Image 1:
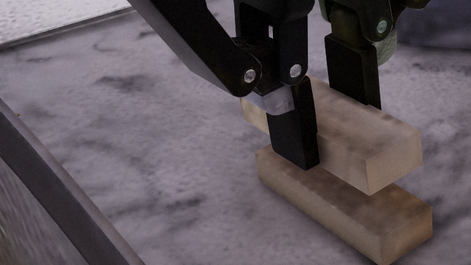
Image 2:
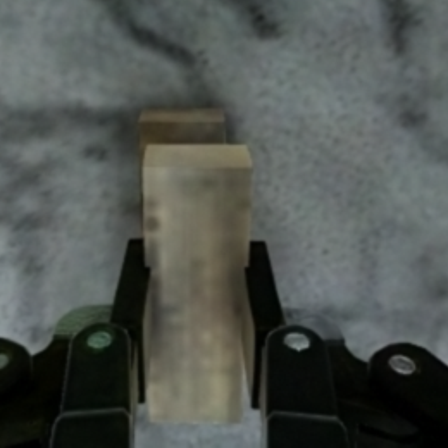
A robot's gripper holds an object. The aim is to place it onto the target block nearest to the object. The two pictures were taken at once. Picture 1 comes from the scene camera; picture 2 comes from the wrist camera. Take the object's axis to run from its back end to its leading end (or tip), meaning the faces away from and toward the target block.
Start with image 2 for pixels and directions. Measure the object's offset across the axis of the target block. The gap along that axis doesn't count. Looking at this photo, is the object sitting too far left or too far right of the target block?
It's sitting too far right.
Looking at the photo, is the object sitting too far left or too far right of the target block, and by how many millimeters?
Too far right, 3.6 mm
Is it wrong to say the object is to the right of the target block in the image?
No
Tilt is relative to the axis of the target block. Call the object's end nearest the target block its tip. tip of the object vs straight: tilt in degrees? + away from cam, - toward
-3.1°
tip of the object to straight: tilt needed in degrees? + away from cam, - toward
+3.1°
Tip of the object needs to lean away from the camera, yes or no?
Yes
